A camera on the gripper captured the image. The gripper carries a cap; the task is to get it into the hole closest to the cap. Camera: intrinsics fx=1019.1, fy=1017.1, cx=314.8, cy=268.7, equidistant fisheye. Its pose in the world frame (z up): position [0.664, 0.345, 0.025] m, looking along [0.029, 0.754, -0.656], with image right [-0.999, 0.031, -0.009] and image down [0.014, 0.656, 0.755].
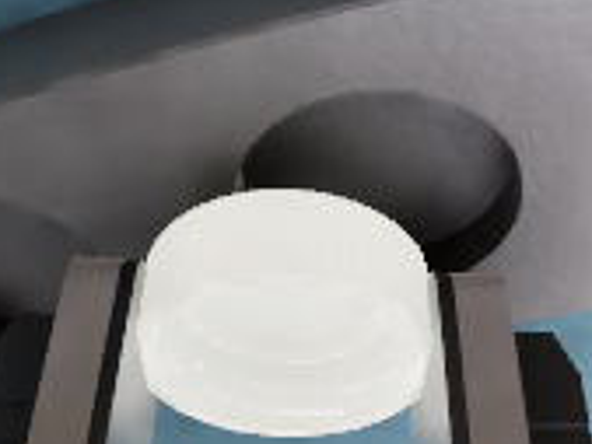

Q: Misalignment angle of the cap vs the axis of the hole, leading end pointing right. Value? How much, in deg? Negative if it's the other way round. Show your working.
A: Leading end at (287, 276)
10 mm back along its center line: (283, 359)
If it were straight, that would be at (284, 354)
The difference has a component of 1.2 px left
At about 10.27 px/mm, that's 1.2 / 10.27 = 0.1 mm
Its back end leans asin(0.1 / 10) = 1° that way, so its leading end points right
Answer: 1

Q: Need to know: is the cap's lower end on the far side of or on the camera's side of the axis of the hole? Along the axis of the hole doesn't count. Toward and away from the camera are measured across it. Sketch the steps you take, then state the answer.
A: Leading end at (287, 276), hole at (379, 201)
Gap along the axis ≈ 6.4 mm
Pushed straight in, it lands at (288, 231)
Its miss has a component of 29.4 px away from the camera
Scale that way ≈ 6.56 px/mm
Offset = 29.4 / 6.56 = 4.5 mm
Answer: Far side

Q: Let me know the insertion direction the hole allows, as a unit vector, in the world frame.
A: [0.00, 0.00, -1.00]

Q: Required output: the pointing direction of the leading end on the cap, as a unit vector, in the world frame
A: [-0.01, -0.08, -1.00]

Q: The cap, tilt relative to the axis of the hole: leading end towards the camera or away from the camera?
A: Towards

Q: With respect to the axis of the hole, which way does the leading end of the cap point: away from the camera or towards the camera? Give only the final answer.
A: Towards

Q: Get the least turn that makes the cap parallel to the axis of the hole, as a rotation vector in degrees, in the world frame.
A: [4, -1, 0]
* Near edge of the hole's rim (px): (383, 89)
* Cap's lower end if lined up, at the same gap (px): (381, 246)
